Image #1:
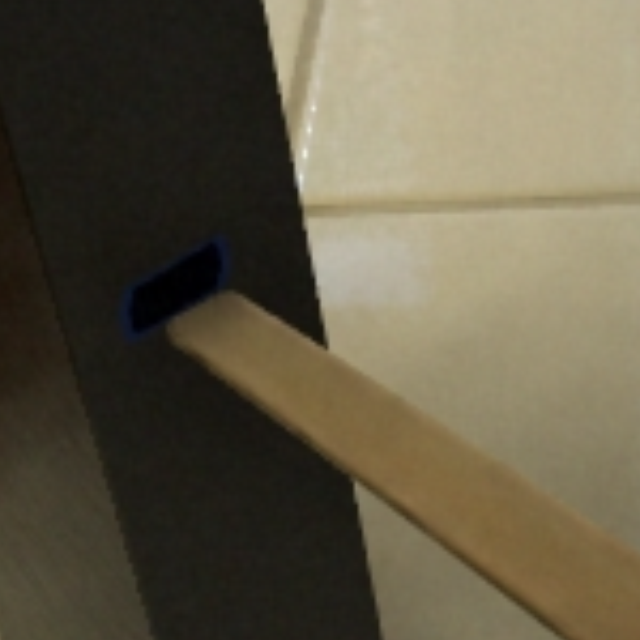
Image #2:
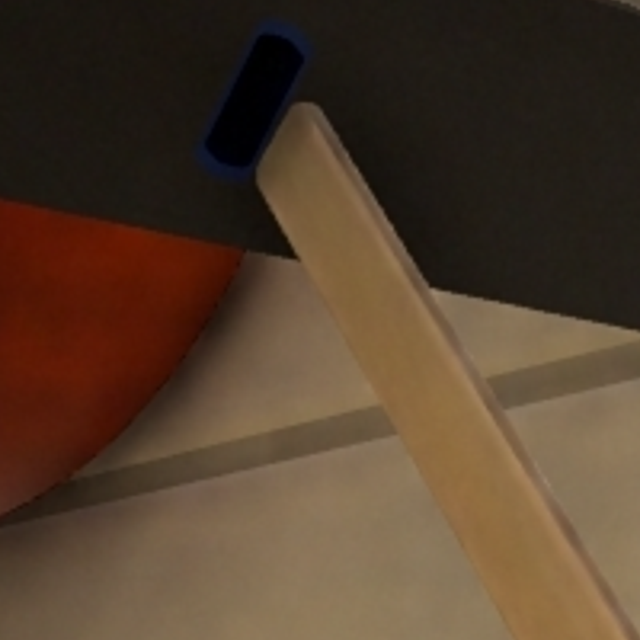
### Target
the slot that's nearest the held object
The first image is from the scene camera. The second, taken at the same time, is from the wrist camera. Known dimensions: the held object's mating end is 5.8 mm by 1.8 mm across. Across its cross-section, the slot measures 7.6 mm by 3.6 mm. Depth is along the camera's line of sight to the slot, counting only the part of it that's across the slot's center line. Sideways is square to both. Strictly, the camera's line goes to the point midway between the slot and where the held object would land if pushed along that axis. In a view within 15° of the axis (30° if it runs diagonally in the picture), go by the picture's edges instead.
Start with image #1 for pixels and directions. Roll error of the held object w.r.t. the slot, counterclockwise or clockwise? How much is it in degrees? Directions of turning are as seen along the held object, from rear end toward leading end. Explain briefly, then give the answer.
Across its leading end, its midline runs from x=164, y=332 to x=234, y=294
Matched to the slot, that would run from x=163, y=331 to x=234, y=295
So it's rolled about 2° counterclockwise
Final answer: Counterclockwise, 2 degrees
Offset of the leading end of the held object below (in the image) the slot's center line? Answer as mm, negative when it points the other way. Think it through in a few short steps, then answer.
Leading end at x=199, y=313, slot at x=175, y=288
Gap along the axis ≈ 3.1 mm
Pushed straight in, it lands at x=171, y=292
Its miss has a component of 6.0 px down in the image
Scale that way ≈ 15.01 px/mm
Offset = 6.0 / 15.01 = 0.4 mm
Final answer: 0.4
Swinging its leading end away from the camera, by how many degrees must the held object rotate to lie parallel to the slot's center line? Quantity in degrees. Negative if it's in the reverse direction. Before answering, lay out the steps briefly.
Leading end at x=199, y=313
30 mm back along its center line: x=487, y=536
If it were straight, that would be at x=564, y=585
The difference has a component of 76.2 px toward the camera
At about 11.39 px/mm, that's 76.2 / 11.39 = 6.7 mm
Its rear end leans asin(6.7 / 30) = 13° that way, so its leading end points away from the camera
Final answer: -13
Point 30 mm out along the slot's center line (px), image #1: x=522, y=544
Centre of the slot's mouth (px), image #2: x=254, y=101
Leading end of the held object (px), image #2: x=283, y=138
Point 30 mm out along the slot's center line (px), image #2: x=593, y=422
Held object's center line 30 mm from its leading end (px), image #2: x=501, y=512
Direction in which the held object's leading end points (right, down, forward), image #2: [-0.39, -0.68, 0.61]
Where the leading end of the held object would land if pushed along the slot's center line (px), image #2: x=252, y=108
